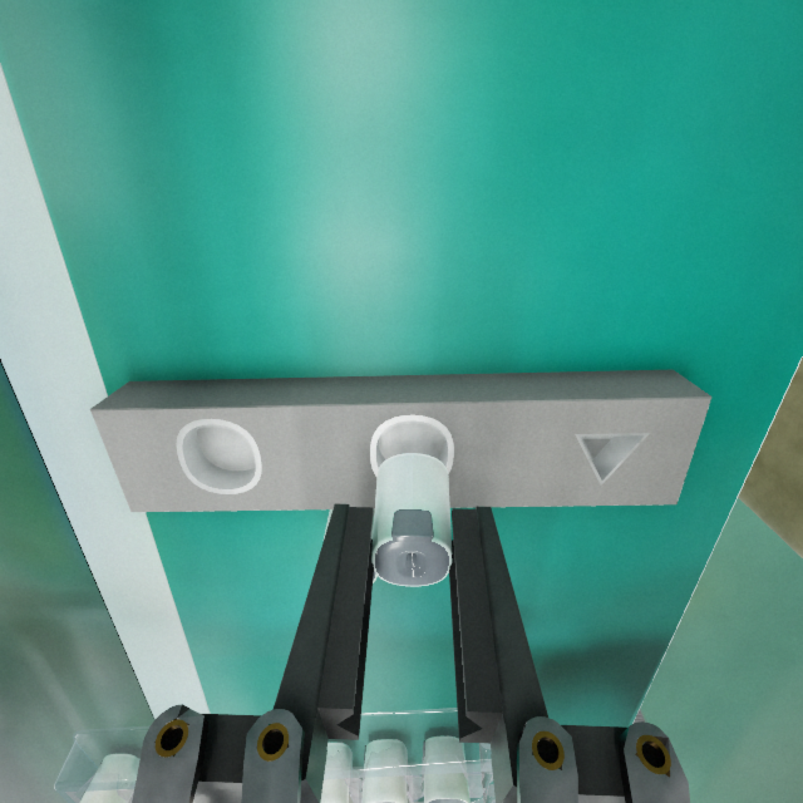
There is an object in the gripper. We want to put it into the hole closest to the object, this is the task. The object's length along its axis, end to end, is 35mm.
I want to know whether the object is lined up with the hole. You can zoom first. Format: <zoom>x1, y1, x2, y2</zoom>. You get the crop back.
<zoom>290, 390, 510, 610</zoom>
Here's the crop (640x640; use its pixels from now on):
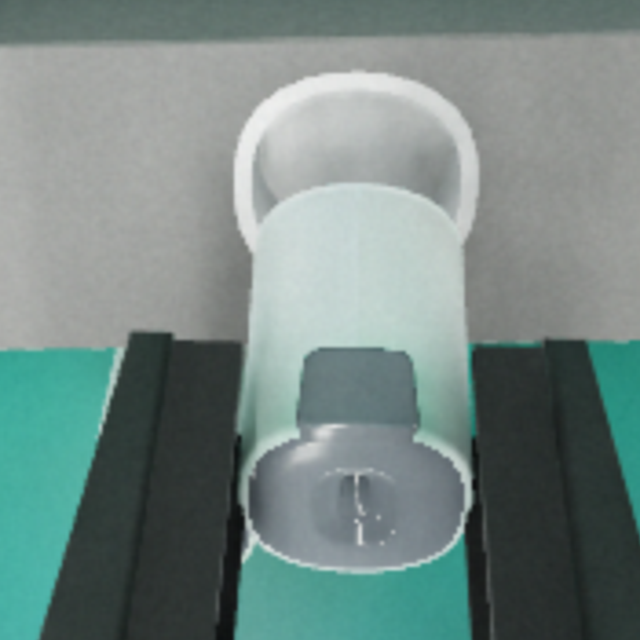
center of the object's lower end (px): [358, 263]
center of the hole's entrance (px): [355, 189]
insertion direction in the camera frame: [0.01, -0.45, 0.89]
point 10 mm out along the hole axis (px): [356, 232]
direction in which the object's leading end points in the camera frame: [0.03, -0.61, 0.79]
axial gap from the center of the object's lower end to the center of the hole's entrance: 10.3 mm
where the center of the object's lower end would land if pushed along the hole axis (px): [357, 218]

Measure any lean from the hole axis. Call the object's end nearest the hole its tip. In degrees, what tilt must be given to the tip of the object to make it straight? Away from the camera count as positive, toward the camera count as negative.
+11°

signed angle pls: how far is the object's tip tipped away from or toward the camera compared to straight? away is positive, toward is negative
-11°

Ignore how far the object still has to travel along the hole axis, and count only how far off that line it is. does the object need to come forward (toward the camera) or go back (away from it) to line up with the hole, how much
forward, 4.9 mm

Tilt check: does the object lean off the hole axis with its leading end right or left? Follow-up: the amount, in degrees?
1 degree right
